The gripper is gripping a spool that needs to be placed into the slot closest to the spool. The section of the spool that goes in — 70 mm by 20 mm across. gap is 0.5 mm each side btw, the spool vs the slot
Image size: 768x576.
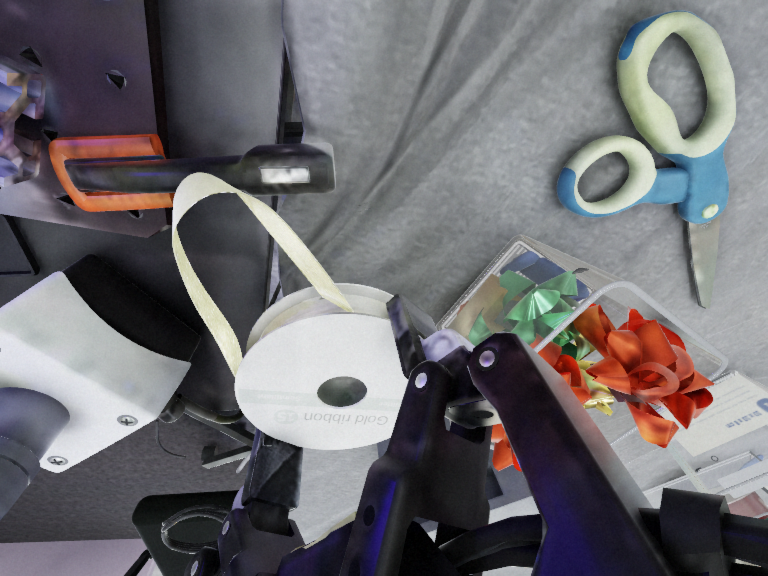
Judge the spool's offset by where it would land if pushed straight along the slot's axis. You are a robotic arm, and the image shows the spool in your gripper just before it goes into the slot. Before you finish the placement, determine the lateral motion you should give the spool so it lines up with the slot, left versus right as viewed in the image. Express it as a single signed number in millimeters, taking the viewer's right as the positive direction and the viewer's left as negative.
-1.8 mm

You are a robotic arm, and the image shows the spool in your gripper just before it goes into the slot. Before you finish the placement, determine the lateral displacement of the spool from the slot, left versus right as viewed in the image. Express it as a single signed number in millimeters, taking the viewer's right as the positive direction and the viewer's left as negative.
+1.8 mm

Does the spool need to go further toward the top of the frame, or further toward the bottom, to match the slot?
Further toward the top
